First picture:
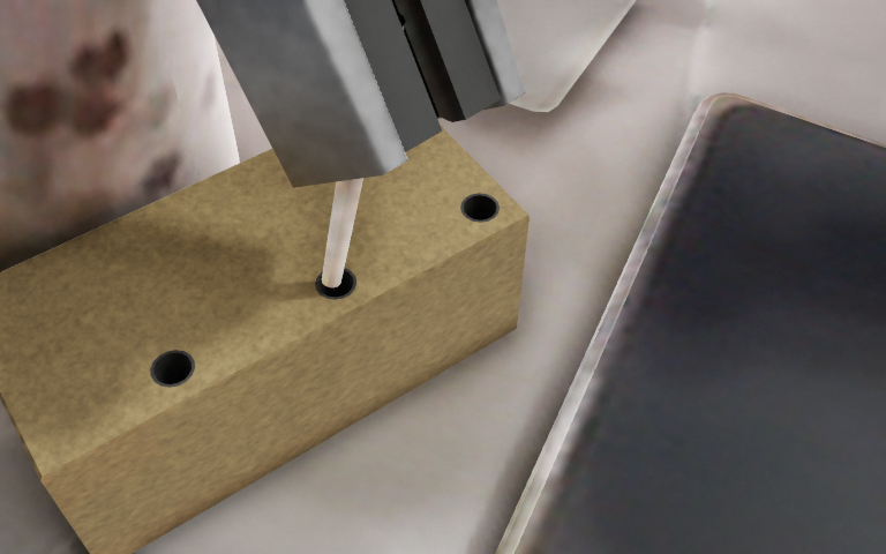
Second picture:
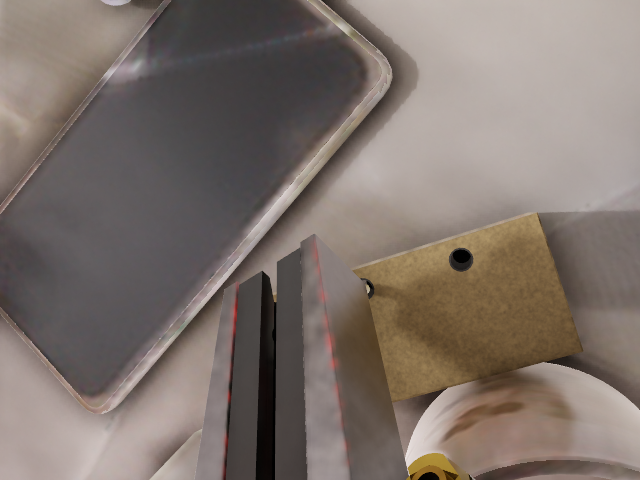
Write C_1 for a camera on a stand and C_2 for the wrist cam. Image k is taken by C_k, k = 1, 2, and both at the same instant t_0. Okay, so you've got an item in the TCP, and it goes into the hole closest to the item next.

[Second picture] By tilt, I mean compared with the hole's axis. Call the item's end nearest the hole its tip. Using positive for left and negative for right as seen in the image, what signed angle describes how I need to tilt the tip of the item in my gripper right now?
14°

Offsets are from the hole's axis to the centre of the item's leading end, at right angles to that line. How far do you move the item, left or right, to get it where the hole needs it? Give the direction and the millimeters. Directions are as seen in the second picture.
1 mm left

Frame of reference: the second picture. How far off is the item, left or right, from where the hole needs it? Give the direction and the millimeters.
1 mm right

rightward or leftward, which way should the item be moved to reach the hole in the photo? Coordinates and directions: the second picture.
leftward

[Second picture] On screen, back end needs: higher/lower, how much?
Higher, 8°

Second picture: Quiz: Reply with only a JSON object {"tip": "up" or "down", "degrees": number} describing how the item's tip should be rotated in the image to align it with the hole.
{"tip": "down", "degrees": 8}
